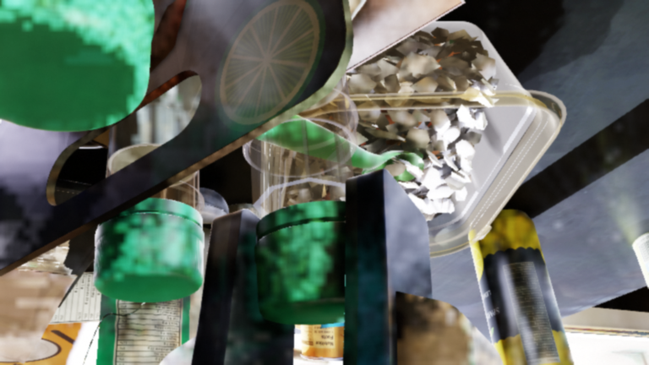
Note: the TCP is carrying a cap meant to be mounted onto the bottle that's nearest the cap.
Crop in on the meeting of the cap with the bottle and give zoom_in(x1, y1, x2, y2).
zoom_in(190, 105, 450, 365)
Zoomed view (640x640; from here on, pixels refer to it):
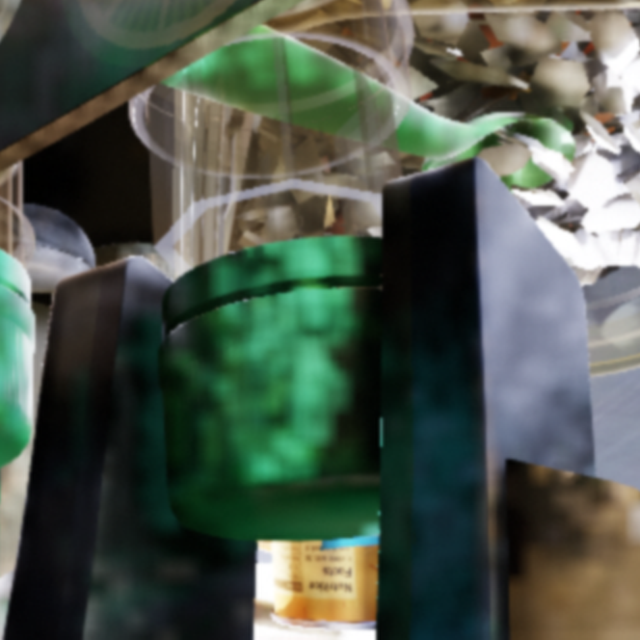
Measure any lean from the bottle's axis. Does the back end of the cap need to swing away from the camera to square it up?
No
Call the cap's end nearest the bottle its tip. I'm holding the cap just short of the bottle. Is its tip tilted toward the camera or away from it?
Toward the camera.
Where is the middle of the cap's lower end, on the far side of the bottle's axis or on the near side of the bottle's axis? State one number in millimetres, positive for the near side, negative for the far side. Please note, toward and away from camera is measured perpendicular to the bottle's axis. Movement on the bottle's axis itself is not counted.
-1.7
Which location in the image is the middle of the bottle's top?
[282, 243]
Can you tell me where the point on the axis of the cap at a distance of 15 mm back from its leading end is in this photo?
[332, 477]
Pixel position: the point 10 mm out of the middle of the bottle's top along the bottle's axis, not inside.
[292, 357]
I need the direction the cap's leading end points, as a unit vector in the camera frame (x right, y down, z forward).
[-0.08, -0.91, 0.40]
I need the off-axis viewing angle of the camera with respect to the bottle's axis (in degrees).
63 degrees
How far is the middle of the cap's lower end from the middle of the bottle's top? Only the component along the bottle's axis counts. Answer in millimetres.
4.0 mm
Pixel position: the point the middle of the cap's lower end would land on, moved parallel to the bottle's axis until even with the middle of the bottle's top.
[313, 249]
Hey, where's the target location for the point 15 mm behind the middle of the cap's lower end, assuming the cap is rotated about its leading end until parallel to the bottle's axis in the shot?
[335, 472]
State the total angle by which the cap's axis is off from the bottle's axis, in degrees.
5 degrees
